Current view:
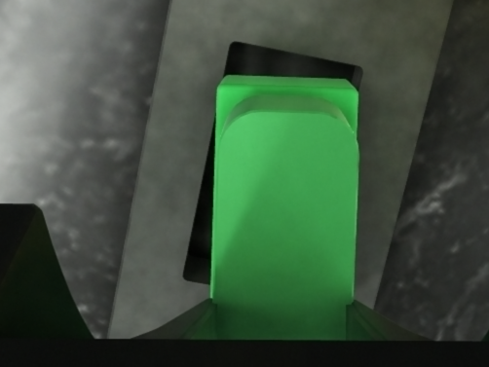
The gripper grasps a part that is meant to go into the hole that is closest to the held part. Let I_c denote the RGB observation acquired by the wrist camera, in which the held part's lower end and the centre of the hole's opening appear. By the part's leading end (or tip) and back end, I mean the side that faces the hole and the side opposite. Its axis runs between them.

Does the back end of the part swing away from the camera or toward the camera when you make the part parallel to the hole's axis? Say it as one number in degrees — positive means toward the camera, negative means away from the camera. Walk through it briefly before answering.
If it were straight, the part would be seen about 25° from end-on
It's seen about 17° from end-on
Its back end leans 25 - 17 = 8° toward the camera, so its leading end points away from the camera
=> -8
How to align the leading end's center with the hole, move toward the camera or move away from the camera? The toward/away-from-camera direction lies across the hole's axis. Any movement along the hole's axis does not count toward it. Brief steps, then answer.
Leading end at (281, 203), hole at (270, 176)
Gap along the axis ≈ 6.1 mm
Pushed straight in, it lands at (281, 192)
Its miss has a component of 16.9 px away from the camera
Scale that way ≈ 3.66 px/mm
Offset = 16.9 / 3.66 = 4.6 mm
=> toward
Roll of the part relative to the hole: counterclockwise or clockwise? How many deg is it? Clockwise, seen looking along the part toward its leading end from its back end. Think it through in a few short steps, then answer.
Across its leading end, its midline runs from (218, 201) to (344, 205)
Matched to the hole, that would run from (220, 190) to (343, 215)
So it's rolled about 10° counterclockwise
=> 10° counterclockwise
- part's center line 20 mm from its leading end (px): (283, 229)
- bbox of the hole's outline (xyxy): [181, 40, 364, 302]
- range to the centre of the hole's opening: 19.5 cm
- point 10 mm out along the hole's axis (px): (271, 192)
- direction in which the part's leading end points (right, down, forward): [-0.02, -0.05, 1.00]
